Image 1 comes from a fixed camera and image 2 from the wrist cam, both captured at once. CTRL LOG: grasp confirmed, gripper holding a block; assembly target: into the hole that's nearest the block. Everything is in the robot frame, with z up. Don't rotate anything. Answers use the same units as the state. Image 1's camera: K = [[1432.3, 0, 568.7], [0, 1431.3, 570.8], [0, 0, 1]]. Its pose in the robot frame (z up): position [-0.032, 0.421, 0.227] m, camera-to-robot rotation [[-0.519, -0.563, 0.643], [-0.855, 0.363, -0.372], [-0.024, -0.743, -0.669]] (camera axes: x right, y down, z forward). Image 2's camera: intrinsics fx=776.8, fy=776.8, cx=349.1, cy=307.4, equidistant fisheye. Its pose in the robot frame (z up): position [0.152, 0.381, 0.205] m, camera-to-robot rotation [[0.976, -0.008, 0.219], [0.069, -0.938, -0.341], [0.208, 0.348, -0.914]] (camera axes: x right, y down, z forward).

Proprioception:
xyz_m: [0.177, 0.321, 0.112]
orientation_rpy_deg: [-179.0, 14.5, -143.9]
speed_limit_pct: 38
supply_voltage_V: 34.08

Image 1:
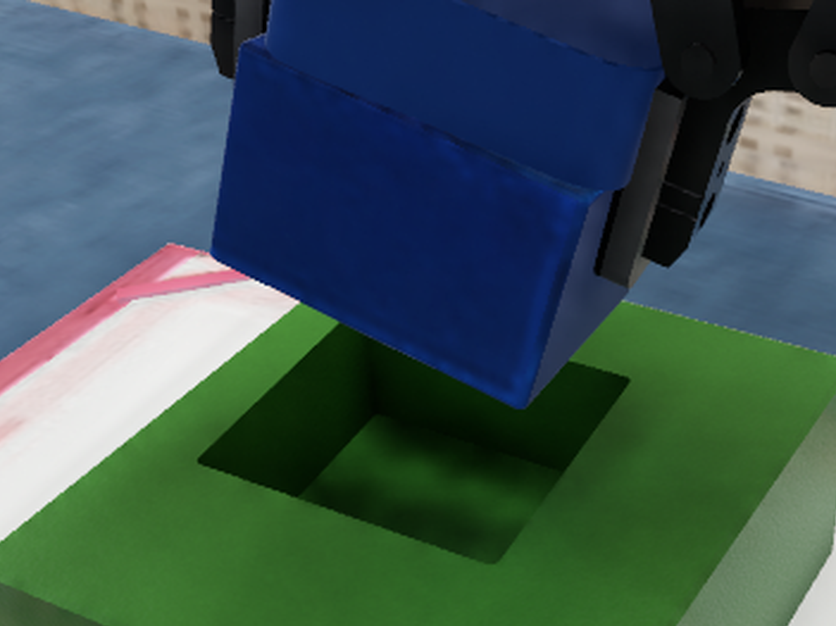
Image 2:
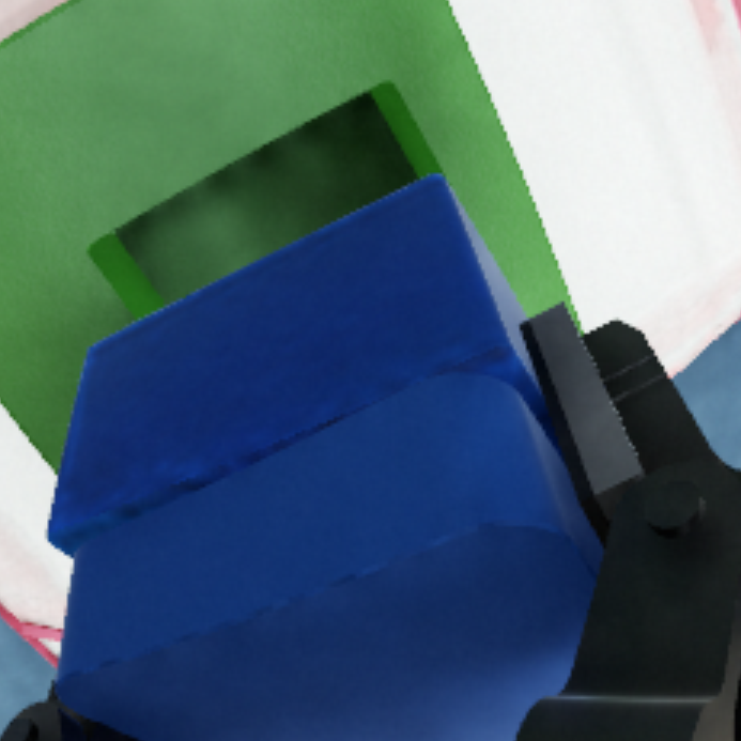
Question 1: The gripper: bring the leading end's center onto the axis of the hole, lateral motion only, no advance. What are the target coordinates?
[0.177, 0.326, 0.112]

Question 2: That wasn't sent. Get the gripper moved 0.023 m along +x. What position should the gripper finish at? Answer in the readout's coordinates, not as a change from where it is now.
[0.200, 0.321, 0.112]
